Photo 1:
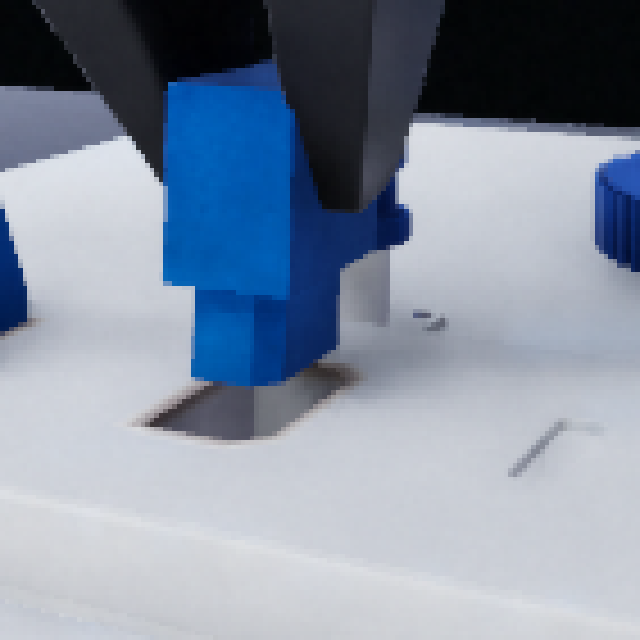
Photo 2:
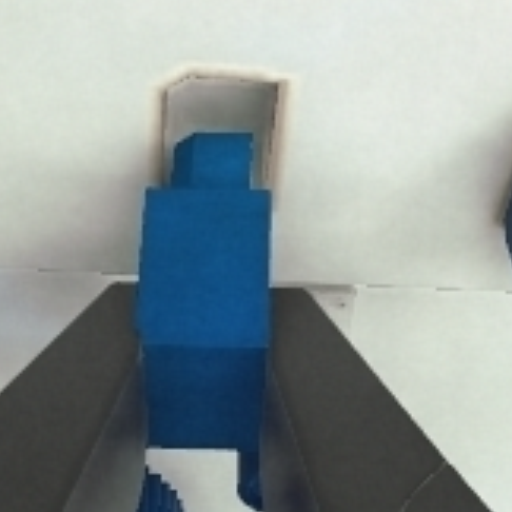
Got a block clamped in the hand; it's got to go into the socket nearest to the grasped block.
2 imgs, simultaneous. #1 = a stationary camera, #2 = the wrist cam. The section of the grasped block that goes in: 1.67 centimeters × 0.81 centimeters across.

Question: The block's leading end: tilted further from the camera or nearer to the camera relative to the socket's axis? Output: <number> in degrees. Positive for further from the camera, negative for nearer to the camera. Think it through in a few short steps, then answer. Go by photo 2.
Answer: If it were straight, the block would be seen about 51° from end-on
It's seen about 53° from end-on
Its rear end leans 53 - 51 = 2° further from the camera, so its leading end points nearer to the camera
Answer: -2

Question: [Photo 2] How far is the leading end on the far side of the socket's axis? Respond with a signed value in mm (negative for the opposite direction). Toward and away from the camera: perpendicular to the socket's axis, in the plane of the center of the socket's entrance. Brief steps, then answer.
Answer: Photo 2: leading end at [213, 182], socket at [216, 146]
Photo 1: leading end at [272, 359], socket at [256, 396]
Let g be the gap along the axis, d the offset away from photo 2's camera, and s the offset to the right in photo 2
s ≈ -0.2 mm
In photo 2 it looks 3.8 mm out along the axis: 0.76 g + 0.65 d = 3.8
In photo 1 it looks 3.2 mm out along the axis: 0.94 g + 0.29 d + 0.15 s = 3.2
Solving: g = 2.6 mm, d = 2.9 mm
Answer: 2.9

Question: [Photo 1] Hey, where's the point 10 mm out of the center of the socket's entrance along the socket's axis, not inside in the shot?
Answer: [255, 285]

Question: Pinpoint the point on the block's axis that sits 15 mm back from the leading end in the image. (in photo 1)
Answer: [276, 194]

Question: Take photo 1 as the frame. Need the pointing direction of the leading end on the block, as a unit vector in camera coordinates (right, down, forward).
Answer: [-0.03, 1.00, 0.01]

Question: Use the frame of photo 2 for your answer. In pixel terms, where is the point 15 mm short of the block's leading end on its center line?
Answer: [208, 303]

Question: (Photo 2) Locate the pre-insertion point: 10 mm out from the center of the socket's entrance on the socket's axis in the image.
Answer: [214, 222]

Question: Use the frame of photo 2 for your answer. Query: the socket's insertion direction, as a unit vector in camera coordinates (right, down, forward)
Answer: [0.01, -0.82, 0.57]

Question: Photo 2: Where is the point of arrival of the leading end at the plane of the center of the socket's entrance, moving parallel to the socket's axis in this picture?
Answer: [214, 163]

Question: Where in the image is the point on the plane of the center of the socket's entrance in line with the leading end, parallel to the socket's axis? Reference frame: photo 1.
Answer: [272, 386]
